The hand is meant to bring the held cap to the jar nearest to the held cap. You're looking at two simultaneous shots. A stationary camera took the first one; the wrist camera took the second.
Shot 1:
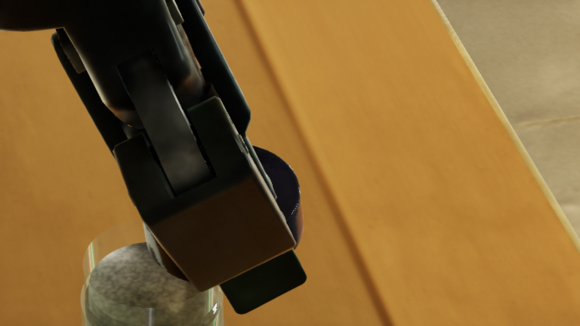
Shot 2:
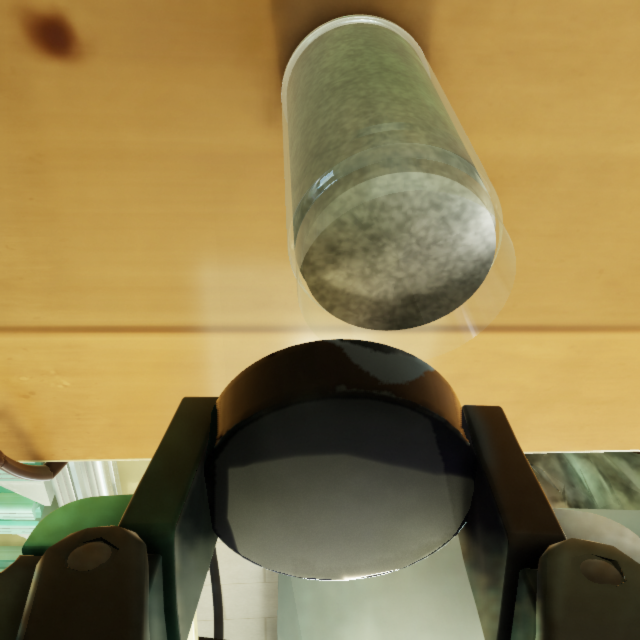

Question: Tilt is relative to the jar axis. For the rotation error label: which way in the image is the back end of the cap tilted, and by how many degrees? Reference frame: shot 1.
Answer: Left, 6°
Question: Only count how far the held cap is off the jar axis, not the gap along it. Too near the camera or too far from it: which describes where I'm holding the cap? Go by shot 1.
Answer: Too near the camera.
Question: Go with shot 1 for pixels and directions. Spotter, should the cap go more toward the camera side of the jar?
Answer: No
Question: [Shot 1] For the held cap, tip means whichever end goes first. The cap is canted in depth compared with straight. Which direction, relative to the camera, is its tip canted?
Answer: Away from the camera
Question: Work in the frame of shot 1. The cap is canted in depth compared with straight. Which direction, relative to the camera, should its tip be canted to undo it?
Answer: Toward the camera
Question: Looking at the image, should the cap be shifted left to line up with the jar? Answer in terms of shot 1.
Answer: Yes
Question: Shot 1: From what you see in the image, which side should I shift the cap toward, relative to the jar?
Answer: The left
